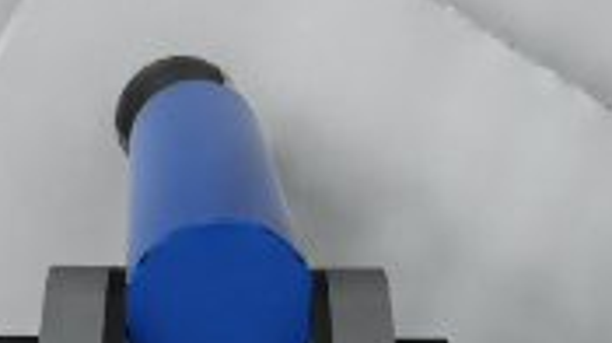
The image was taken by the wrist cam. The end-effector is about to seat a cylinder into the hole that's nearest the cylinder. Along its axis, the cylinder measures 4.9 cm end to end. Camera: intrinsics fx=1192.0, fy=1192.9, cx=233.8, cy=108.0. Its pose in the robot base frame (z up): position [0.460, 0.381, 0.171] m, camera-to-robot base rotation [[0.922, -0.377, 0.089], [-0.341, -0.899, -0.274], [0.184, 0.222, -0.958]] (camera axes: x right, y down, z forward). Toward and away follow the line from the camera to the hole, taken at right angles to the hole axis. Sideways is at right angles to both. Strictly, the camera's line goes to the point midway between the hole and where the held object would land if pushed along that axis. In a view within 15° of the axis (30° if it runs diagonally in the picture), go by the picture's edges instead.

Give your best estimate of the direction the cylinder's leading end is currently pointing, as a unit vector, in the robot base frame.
[0.12, -0.01, -0.99]

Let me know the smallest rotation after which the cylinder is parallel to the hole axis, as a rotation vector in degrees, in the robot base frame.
[1, 7, 0]

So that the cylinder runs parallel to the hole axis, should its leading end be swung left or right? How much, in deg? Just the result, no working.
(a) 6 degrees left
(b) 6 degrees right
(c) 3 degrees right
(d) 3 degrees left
a

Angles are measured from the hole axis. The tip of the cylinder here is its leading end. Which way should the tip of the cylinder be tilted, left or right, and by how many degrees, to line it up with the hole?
Left, 6 degrees

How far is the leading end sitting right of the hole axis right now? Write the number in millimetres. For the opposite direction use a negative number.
0.1
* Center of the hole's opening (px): (180, 119)
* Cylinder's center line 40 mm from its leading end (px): (214, 269)
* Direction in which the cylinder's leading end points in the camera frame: [-0.07, -0.25, 0.96]
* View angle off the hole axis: 16 degrees
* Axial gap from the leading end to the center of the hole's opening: 12.1 mm
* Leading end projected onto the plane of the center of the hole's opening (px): (182, 119)
